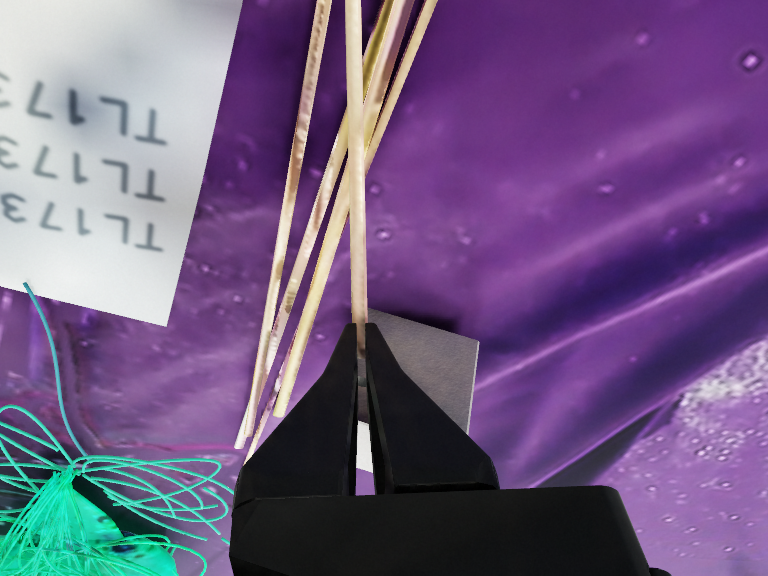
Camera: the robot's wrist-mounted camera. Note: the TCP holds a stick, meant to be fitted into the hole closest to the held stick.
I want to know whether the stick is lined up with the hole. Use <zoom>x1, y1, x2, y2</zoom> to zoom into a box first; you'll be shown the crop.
<zoom>270, 270, 420, 420</zoom>
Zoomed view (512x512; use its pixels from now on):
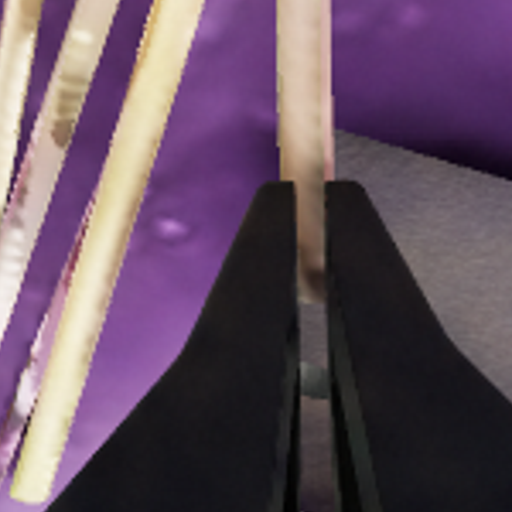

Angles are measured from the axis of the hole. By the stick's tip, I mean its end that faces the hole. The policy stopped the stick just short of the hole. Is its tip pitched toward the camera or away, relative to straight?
Its tip is pitched toward the camera.

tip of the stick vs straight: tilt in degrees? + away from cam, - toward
-2°

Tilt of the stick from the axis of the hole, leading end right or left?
Right

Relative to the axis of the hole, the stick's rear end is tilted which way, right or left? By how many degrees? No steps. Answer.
Left, 11°

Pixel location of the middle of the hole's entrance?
[310, 380]

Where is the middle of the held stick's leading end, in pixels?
[309, 293]

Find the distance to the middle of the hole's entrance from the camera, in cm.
19.5 cm

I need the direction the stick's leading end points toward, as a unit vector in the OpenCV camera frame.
[-0.01, 0.82, 0.57]

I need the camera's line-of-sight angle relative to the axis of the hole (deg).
43°

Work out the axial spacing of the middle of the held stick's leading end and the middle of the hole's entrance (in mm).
11.6 mm

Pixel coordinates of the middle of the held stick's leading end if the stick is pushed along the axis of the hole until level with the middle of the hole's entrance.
[288, 376]

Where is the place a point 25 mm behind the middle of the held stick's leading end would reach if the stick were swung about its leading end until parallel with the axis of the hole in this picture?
[359, 91]

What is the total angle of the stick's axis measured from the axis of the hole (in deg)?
12°
